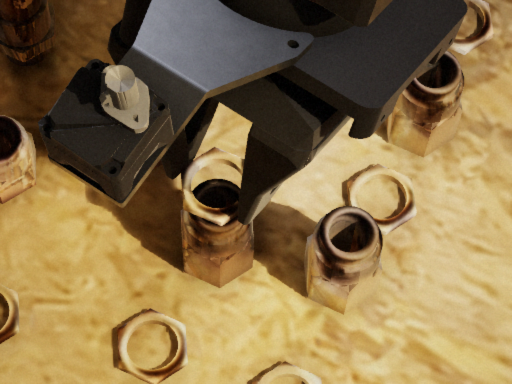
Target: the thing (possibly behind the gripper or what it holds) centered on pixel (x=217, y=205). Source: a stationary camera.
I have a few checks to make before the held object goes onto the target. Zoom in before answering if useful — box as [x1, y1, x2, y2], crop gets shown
[130, 130, 270, 270]
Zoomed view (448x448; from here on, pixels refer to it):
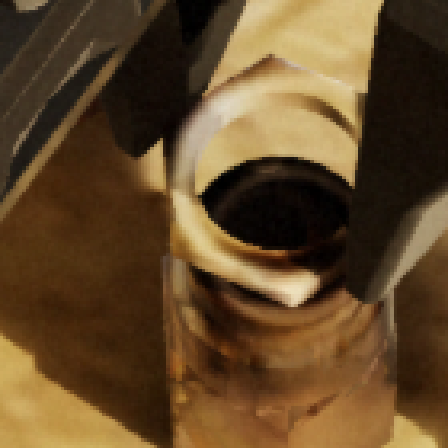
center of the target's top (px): [279, 241]
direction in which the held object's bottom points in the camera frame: [-0.01, 0.41, 0.91]
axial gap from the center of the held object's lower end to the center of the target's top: 6.6 mm
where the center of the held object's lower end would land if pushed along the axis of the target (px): [281, 210]
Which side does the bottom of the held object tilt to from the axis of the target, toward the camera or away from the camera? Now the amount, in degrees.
away, 1°
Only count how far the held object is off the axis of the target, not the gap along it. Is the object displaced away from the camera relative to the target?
Yes
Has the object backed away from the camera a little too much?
Yes
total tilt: 1°
